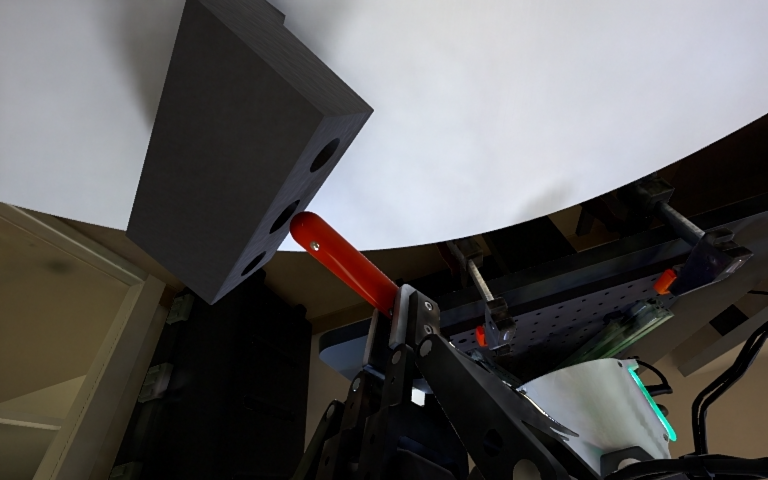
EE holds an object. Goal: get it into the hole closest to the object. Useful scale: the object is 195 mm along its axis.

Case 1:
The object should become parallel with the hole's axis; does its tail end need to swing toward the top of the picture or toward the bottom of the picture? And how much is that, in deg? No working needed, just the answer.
0 degrees
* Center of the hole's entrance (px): (284, 216)
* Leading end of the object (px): (293, 216)
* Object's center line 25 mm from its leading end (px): (332, 250)
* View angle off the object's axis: 79 degrees
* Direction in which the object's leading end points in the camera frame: [-0.75, -0.66, -0.09]
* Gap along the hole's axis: 2.8 mm
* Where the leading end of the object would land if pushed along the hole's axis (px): (289, 213)
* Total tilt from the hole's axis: 0 degrees
